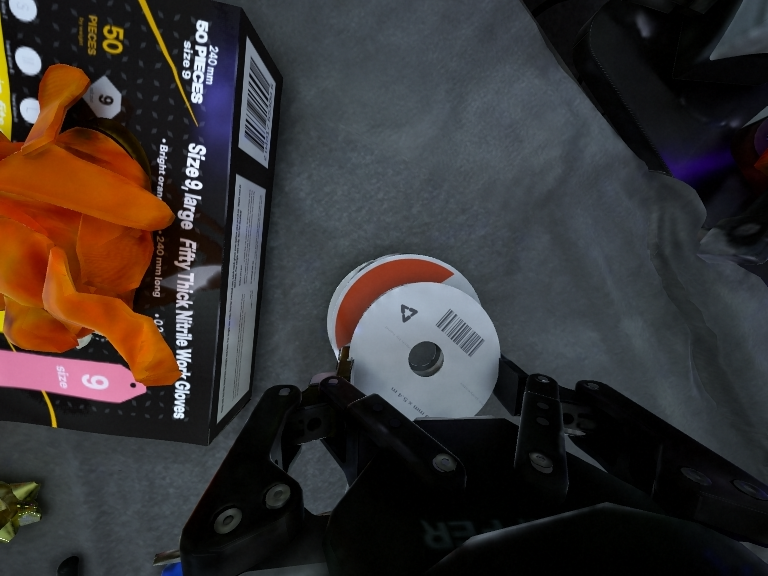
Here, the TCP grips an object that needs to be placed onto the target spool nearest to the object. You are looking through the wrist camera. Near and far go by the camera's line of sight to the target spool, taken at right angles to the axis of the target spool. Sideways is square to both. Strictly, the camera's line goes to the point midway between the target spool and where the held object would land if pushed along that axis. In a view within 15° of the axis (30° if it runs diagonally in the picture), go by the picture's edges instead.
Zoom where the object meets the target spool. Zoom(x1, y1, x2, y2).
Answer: zoom(310, 180, 600, 470)
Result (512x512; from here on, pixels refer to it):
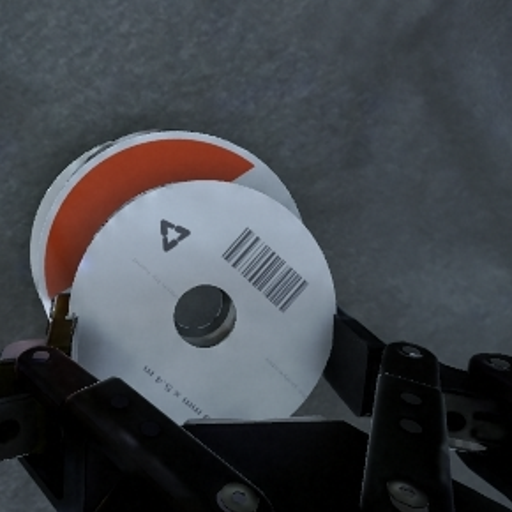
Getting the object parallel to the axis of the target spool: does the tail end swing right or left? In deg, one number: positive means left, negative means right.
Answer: 5
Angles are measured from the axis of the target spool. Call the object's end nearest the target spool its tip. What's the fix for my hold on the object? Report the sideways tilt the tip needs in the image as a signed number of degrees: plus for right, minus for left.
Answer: 5°
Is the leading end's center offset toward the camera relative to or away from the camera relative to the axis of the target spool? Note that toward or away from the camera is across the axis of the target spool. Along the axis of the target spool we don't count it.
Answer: Away
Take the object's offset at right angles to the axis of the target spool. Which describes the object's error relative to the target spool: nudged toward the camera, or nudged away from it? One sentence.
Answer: It's nudged away from the camera.
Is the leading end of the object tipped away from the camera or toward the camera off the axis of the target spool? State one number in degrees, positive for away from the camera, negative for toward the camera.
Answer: 7
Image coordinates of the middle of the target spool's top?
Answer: (174, 268)
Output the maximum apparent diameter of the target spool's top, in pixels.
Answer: 273 px
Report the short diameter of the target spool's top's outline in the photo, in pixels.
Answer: 260 px
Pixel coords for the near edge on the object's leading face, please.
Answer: (145, 191)
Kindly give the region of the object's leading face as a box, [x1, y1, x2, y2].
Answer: [75, 181, 308, 417]
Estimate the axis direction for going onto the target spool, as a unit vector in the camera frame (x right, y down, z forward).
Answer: [-0.04, -0.15, 0.99]
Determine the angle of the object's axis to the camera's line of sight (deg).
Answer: 18°
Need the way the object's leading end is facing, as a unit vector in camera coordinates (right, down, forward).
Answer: [-0.07, -0.01, 1.00]
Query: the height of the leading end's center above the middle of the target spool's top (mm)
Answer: 8.8 mm
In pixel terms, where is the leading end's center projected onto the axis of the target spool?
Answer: (177, 276)
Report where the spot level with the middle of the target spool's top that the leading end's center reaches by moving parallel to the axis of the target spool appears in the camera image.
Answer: (189, 290)
